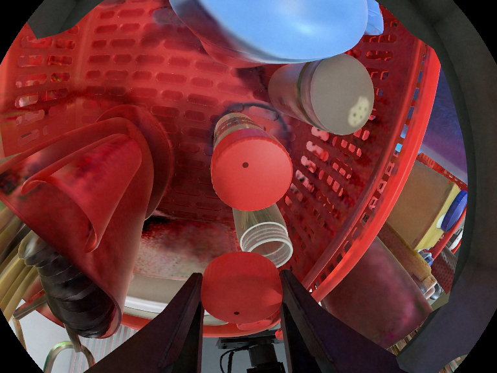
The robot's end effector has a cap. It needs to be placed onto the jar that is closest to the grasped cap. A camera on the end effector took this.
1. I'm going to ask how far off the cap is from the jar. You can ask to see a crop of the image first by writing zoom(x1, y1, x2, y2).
zoom(110, 163, 320, 373)
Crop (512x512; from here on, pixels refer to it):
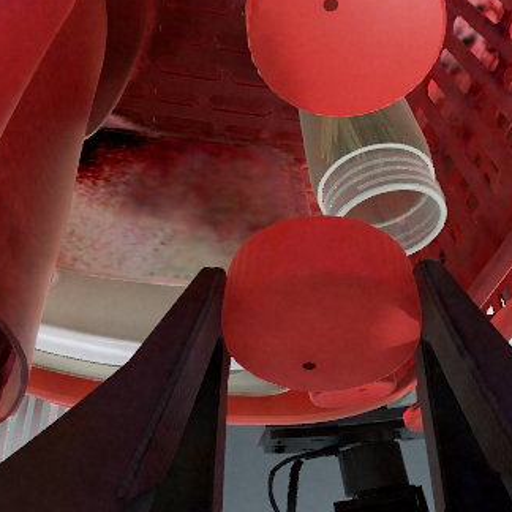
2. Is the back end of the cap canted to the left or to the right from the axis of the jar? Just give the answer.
Left
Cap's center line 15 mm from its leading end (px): (322, 336)
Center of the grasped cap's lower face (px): (320, 287)
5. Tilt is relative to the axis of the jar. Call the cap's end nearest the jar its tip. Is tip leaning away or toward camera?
away
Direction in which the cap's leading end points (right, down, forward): [-0.05, -0.28, 0.96]
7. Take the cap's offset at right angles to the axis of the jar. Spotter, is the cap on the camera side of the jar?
Yes
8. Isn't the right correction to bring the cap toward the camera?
No
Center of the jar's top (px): (389, 228)
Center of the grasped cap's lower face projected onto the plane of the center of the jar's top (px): (308, 215)
